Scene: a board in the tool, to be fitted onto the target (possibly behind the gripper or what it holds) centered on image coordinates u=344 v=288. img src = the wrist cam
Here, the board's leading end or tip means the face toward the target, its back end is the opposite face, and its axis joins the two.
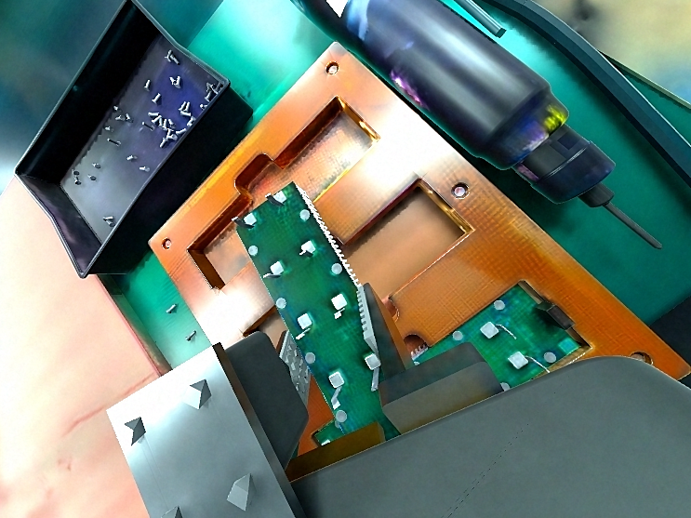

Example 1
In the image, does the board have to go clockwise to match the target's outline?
No.
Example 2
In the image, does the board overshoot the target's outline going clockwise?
Yes.
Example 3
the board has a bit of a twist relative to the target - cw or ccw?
cw
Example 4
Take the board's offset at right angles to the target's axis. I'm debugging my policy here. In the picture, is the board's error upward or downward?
Downward
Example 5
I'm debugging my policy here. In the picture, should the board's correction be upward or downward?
Upward
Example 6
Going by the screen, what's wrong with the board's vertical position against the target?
It's low
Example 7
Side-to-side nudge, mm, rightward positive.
-3 mm
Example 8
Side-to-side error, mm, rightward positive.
3 mm
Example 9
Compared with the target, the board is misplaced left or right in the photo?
Right
